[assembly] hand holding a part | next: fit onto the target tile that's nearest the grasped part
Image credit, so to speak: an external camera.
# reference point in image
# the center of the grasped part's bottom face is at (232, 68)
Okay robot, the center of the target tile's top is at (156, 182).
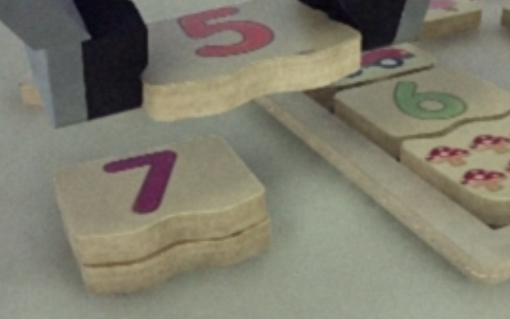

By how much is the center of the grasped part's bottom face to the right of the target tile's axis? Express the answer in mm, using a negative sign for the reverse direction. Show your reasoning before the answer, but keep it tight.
Bottom at (232, 68), target tile at (156, 182)
Gap along the axis ≈ 24.5 mm
Pushed straight on, it lands at (239, 195)
Its miss has a component of 81.8 px to the right
Scale that way ≈ 5.43 px/mm
Offset = 81.8 / 5.43 = 15.1 mm
So: 15.1
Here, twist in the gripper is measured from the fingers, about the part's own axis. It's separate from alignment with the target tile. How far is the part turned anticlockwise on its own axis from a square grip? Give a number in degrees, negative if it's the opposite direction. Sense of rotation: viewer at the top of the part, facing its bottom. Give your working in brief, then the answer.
Across its bottom, its midline runs from (130, 93) to (326, 45)
Square in the fingers, that would run from (130, 93) to (327, 46)
So it's rolled about 0°
So: 0
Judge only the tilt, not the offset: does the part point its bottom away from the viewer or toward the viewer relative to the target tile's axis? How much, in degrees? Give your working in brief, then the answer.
Bottom at (232, 68)
10 mm back along its center line: (228, 10)
If it were straight, that would be at (229, 10)
The difference has a component of 0.5 px toward the viewer
At about 1.99 px/mm, that's 0.5 / 1.99 = 0.3 mm
Its top leans asin(0.3 / 10) = 2° that way, so its bottom points away from the viewer
So: Away, 2°
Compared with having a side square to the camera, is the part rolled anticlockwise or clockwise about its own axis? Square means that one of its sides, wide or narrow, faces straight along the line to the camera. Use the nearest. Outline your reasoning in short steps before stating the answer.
Across its bottom, its midline runs from (130, 93) to (326, 45)
Square to the camera, that would run from (125, 76) to (340, 60)
So it's rolled about 23° anticlockwise
So: Anticlockwise
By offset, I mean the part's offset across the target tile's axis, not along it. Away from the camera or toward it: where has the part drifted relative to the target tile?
Toward it
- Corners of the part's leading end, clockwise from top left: (106, 64), (288, 22), (372, 74), (160, 130)
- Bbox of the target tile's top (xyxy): [52, 135, 262, 236]
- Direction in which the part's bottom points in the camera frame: [0.08, 0.87, 0.49]
